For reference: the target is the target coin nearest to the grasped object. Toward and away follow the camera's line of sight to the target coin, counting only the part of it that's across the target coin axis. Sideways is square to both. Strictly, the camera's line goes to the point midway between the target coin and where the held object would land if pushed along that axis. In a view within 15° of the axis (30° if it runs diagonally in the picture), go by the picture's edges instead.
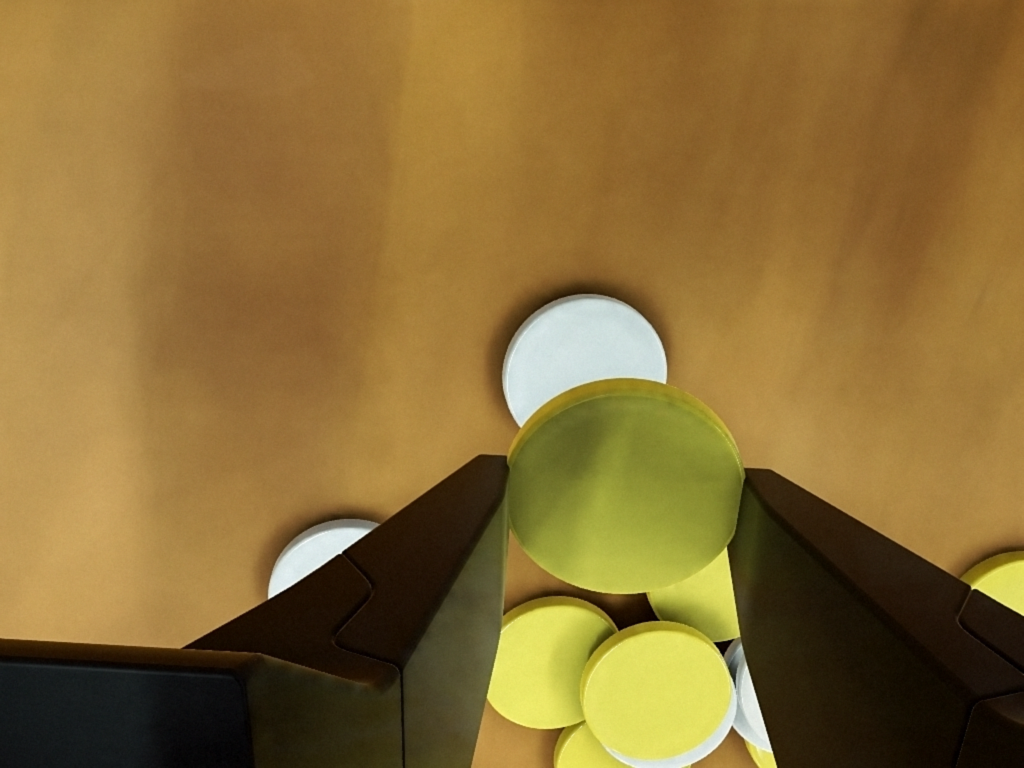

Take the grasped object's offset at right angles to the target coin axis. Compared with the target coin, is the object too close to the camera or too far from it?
Too close
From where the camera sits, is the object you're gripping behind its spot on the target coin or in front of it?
In front
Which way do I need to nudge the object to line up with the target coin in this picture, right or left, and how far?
Right, 3 mm
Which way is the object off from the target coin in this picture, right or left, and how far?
Left, 3 mm
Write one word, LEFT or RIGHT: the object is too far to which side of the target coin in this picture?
LEFT
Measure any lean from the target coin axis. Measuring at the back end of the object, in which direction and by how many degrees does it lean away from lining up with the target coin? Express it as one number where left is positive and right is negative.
+13°
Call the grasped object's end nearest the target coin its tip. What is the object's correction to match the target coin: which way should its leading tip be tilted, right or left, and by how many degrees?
Left, 13 degrees
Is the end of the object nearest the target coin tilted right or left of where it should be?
right
